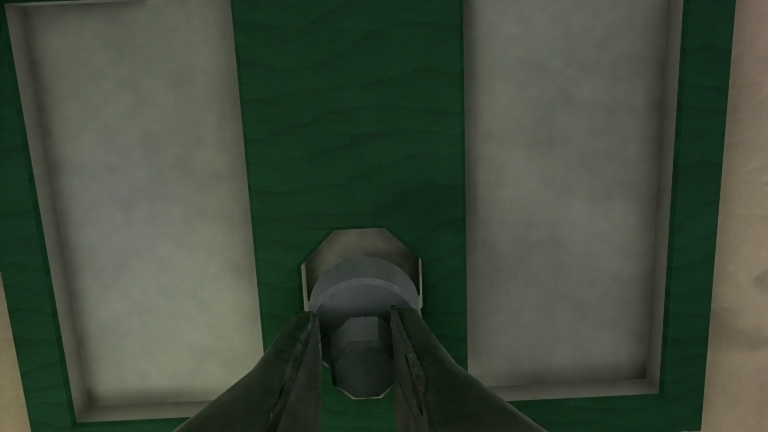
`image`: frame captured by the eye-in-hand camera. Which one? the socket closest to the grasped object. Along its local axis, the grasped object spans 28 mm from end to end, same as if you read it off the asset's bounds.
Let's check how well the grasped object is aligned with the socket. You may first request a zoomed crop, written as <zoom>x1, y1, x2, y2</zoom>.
<zoom>200, 130, 440, 370</zoom>
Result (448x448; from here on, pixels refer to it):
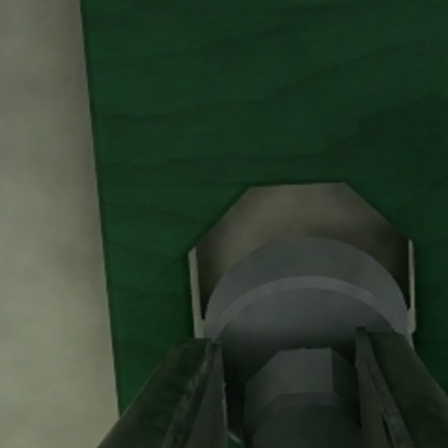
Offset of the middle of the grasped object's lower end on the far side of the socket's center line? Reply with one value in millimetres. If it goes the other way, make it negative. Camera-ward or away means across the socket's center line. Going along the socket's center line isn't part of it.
3.1
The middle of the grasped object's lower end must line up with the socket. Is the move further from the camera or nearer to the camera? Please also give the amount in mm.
3.1 mm nearer
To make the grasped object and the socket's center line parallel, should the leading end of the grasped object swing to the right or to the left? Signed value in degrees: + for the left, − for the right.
-1
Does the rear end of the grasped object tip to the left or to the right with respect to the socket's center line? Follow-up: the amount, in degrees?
1° right
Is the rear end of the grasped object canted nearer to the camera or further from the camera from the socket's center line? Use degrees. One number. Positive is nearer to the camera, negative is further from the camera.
-8
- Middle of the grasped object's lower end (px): [306, 325]
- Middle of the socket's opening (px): [303, 294]
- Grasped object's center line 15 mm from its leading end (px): [308, 388]
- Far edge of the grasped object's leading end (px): [304, 411]
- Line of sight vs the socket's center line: 20°
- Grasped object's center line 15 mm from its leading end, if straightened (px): [306, 372]
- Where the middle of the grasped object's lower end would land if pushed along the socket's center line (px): [307, 317]
